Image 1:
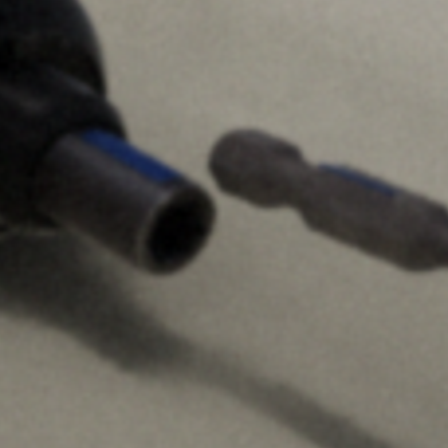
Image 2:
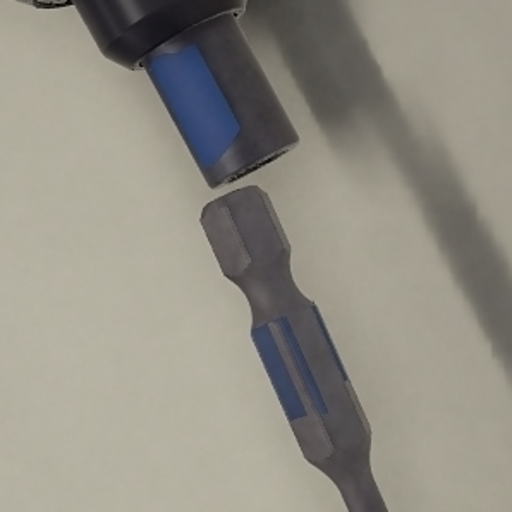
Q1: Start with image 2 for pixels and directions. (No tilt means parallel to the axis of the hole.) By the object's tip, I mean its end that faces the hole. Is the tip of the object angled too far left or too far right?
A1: Too far right
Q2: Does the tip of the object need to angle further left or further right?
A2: Further left
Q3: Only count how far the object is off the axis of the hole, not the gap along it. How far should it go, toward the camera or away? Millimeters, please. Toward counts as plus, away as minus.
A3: -9 mm
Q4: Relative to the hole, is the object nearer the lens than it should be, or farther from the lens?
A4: Nearer
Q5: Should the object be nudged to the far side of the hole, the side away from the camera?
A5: Yes
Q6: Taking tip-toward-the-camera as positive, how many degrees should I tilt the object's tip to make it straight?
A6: 4.2 degrees
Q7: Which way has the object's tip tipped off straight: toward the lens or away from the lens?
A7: Away from the lens, by 4.2°.
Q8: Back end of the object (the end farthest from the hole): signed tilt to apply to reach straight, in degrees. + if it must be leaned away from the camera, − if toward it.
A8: 4.2°
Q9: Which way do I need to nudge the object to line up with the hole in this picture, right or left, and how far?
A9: Right, 4 mm
